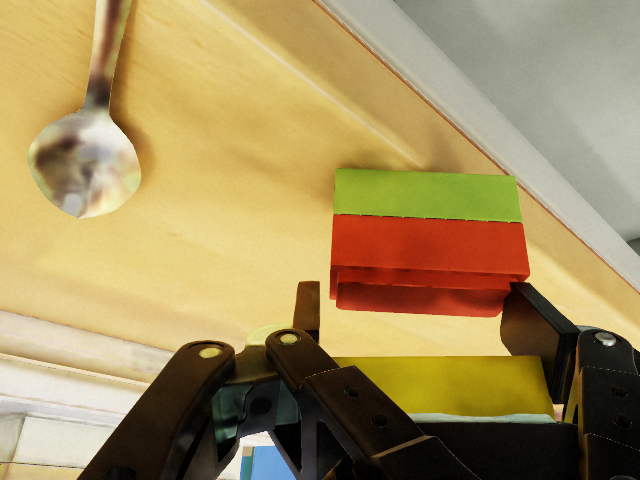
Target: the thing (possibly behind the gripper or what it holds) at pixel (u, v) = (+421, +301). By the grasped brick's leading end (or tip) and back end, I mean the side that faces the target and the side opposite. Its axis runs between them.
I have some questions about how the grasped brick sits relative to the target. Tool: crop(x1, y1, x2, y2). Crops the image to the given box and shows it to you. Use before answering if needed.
crop(280, 120, 640, 480)
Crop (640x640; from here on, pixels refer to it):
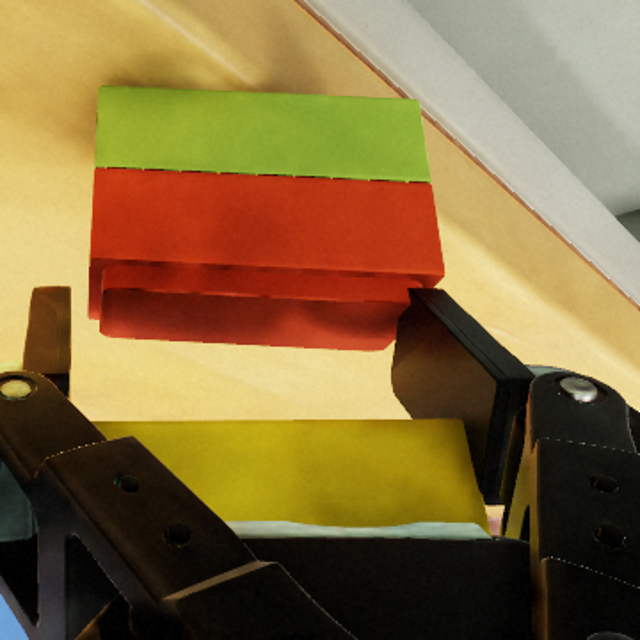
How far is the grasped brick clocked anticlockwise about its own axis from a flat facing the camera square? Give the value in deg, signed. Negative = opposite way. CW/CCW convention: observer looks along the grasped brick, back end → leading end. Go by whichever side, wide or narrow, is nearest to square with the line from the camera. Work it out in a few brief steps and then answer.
Across its leading end, its midline runs from (58, 445) to (428, 443)
Square to the camera, that would run from (62, 454) to (439, 432)
So it's rolled about 12° clockwise
=> -12
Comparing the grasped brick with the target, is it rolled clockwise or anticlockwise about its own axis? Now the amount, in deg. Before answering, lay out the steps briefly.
Across its leading end, its midline runs from (58, 445) to (428, 443)
Matched to the target, that would run from (58, 446) to (430, 442)
So it's rolled about 1° clockwise
=> 1 degree clockwise
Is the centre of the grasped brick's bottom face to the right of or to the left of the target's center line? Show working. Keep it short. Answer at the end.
Leading end at (244, 444), target at (252, 322)
Gap along the axis ≈ 25.2 mm
Pushed straight on, it lands at (240, 307)
Its miss has a component of 11.8 px to the left
Scale that way ≈ 5.4 px/mm
Offset = 11.8 / 5.4 = 2.2 mm
=> left
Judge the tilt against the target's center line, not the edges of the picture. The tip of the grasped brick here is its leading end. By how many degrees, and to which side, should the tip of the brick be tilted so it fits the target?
4° to the right
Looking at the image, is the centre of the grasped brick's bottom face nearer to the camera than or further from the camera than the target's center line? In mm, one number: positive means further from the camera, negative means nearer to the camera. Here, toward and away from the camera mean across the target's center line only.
-8.2
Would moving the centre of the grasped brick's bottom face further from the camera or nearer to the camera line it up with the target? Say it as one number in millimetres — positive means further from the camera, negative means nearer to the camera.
+8.2
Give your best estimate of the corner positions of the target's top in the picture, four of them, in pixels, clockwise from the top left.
(101, 287), (432, 304), (384, 353), (97, 338)
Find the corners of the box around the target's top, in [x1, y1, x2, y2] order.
[97, 287, 432, 353]
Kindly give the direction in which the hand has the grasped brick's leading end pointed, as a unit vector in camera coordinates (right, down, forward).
[-0.01, -0.88, 0.48]
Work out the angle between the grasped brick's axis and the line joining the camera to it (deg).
77
